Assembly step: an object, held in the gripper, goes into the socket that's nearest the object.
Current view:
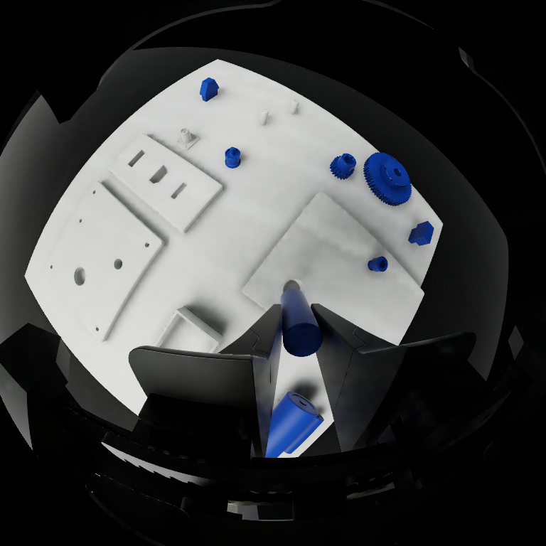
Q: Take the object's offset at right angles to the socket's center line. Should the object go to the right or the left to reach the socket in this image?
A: The right
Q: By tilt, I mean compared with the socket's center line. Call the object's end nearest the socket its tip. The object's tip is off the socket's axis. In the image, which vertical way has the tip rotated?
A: Up
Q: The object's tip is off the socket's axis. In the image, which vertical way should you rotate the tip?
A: Down
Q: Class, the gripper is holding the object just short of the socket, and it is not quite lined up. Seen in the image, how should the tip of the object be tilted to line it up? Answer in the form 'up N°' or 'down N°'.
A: down 15°
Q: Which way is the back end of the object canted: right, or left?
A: It's canted left.
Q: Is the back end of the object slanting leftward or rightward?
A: It slants leftward.
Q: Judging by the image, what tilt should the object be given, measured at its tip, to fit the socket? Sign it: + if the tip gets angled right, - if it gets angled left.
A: -9°
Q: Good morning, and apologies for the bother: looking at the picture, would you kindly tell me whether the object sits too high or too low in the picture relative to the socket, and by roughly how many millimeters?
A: Too low, by 5 mm
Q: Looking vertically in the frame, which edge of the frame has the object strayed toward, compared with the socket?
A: The bottom edge
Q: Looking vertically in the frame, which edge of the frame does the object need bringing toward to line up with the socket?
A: The top edge
